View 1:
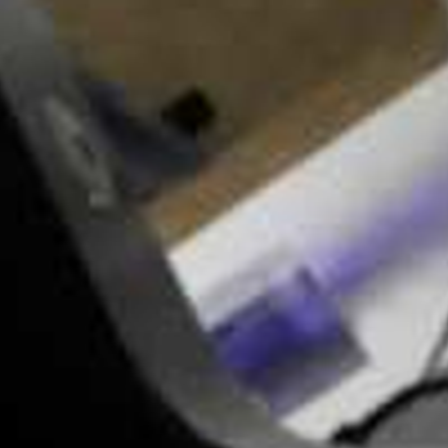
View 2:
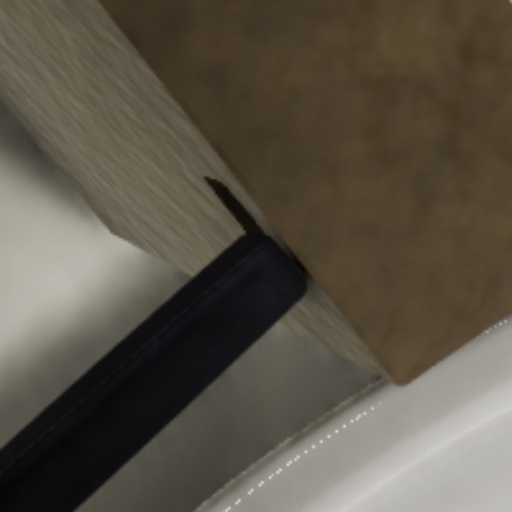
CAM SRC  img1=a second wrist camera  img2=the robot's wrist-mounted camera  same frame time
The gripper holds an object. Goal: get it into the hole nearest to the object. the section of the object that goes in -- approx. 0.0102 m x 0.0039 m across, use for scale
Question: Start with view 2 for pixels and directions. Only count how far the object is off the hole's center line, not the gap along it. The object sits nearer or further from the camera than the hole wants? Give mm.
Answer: Nearer, 4 mm.

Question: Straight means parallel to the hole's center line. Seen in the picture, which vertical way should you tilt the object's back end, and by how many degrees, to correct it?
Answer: Up, 6°

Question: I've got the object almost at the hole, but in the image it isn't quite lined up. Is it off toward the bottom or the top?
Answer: bottom

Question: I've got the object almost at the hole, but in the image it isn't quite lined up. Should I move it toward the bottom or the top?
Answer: top
